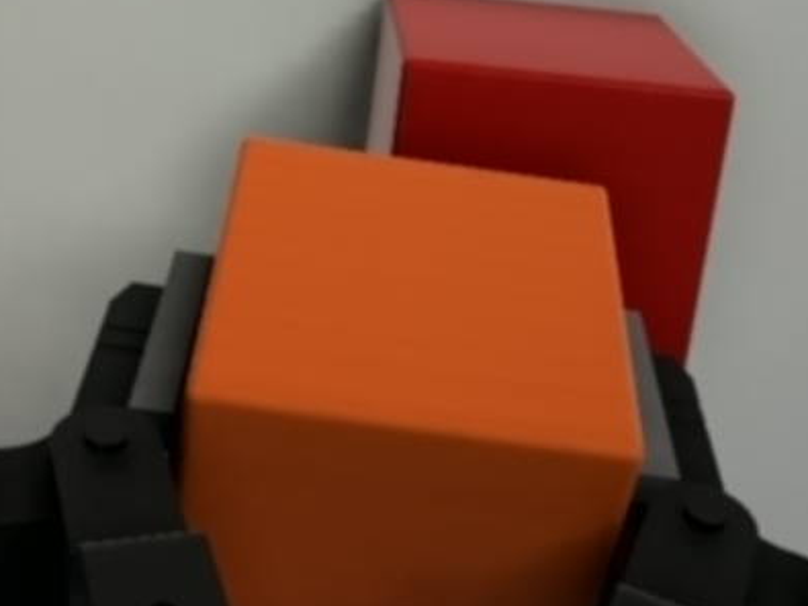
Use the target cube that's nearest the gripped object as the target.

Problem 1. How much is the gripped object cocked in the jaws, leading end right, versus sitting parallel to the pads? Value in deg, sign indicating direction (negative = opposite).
0
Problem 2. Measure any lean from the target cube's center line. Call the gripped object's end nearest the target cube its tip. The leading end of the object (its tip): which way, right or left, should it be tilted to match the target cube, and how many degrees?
Left, 9°
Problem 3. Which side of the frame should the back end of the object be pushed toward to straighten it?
Right
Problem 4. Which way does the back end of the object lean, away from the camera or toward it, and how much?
Away from the camera, 14 degrees.
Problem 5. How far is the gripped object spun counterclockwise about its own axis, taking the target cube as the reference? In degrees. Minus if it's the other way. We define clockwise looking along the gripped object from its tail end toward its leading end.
-1
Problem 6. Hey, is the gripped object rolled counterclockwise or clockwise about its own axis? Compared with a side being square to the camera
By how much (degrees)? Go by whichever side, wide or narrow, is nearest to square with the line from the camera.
6 degrees clockwise
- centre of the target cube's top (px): [548, 235]
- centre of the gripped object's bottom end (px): [399, 298]
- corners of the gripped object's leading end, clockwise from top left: [243, 131], [607, 183], [537, 446], [212, 402]
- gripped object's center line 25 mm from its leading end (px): [392, 424]
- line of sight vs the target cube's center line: 24 degrees
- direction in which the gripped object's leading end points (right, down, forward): [0.05, -0.50, 0.87]
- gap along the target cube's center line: 10.1 mm
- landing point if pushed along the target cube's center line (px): [395, 270]
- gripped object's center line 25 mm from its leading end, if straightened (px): [410, 380]
